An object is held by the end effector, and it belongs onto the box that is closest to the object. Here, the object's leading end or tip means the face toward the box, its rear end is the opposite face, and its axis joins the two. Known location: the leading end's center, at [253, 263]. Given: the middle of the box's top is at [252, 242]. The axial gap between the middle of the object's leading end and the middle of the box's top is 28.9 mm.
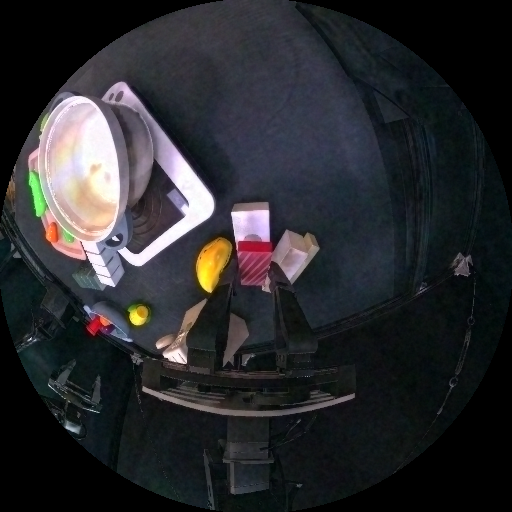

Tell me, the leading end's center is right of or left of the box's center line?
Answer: right
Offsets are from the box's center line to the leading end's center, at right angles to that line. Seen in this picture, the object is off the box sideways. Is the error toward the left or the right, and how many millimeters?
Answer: Toward the right, 2 mm
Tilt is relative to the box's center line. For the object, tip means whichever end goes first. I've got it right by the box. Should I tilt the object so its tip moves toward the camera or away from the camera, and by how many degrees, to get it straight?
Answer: Tip away from the camera, 24°
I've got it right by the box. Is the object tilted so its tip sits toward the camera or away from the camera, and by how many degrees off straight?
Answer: Tip toward the camera, 24°
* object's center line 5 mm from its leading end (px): [253, 268]
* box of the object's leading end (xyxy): [237, 240, 272, 277]
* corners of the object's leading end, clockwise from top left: [237, 240], [272, 241], [264, 277], [241, 277]
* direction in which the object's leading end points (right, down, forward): [0.02, -0.89, 0.46]
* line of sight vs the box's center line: 34°
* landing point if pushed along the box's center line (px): [254, 244]
